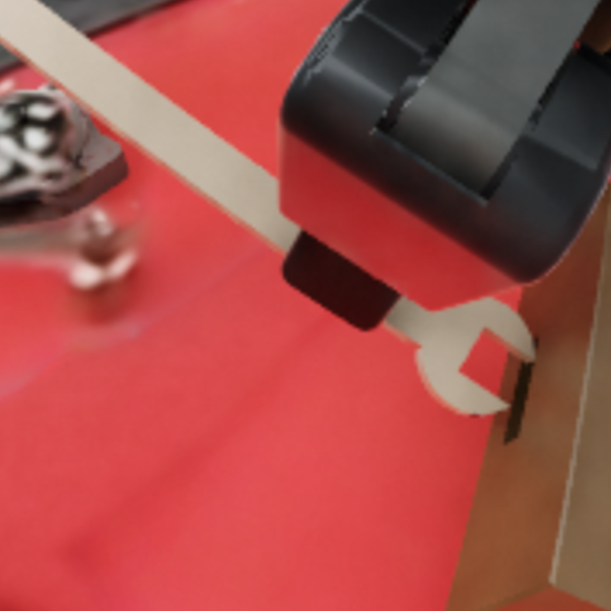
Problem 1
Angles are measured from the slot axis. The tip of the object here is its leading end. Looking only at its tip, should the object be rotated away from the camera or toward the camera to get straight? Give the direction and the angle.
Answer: Away from the camera, 7°
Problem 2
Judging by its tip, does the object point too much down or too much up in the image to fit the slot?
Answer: down
